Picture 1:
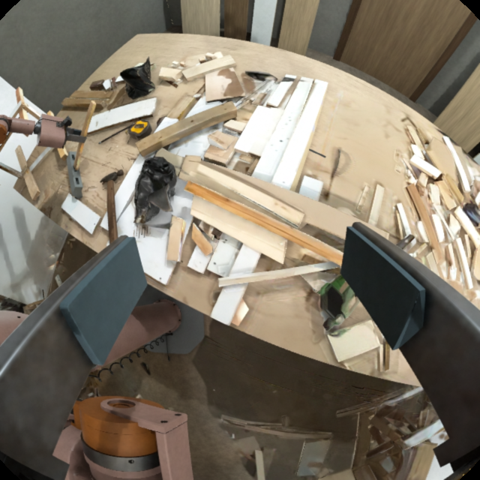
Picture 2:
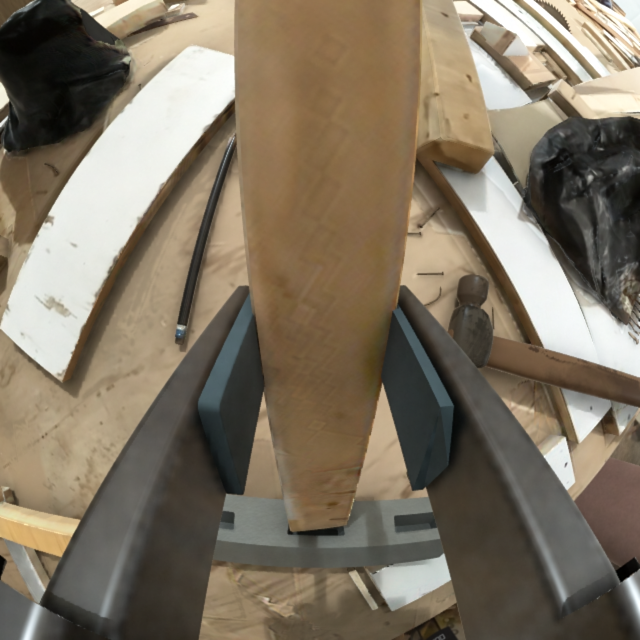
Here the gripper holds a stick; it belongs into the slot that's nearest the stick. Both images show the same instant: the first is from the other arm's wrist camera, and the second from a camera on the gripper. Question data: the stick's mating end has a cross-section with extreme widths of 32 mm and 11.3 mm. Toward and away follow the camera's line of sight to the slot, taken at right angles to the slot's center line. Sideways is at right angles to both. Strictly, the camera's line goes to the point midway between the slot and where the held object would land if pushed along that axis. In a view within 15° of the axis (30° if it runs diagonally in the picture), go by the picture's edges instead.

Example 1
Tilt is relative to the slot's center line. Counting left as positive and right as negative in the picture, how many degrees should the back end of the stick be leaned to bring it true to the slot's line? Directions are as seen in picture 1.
-8°
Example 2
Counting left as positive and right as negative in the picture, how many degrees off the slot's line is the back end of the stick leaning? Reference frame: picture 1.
8°
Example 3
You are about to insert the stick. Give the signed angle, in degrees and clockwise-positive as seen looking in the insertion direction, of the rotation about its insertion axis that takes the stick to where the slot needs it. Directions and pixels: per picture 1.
+7°
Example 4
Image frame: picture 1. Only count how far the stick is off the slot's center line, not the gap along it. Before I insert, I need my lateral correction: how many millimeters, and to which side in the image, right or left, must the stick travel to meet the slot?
2 mm, left
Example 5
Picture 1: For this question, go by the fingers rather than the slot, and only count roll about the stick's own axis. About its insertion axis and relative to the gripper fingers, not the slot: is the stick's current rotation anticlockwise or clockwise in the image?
anticlockwise
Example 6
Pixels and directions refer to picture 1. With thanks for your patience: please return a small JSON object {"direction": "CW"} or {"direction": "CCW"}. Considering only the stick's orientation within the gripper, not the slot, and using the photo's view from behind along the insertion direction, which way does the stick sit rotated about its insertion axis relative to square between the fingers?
{"direction": "CCW"}
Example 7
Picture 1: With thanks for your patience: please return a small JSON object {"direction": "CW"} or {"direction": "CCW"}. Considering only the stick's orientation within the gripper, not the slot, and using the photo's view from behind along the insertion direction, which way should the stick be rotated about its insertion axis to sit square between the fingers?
{"direction": "CW"}
